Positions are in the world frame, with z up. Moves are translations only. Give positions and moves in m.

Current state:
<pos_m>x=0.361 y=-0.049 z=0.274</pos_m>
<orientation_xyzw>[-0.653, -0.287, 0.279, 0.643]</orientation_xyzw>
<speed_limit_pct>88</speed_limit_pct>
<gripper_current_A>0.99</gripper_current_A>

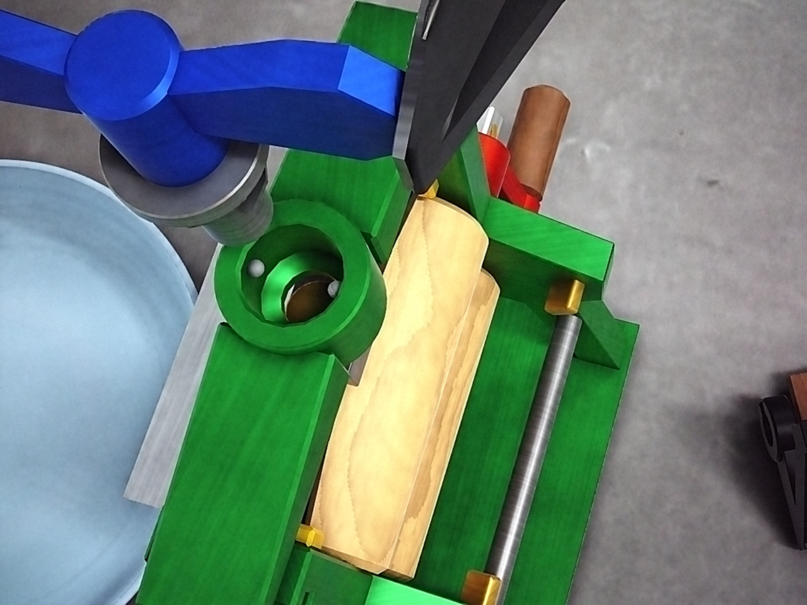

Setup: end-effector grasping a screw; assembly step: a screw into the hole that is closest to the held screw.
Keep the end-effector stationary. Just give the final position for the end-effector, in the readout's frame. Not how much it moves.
x=0.361 y=-0.049 z=0.274
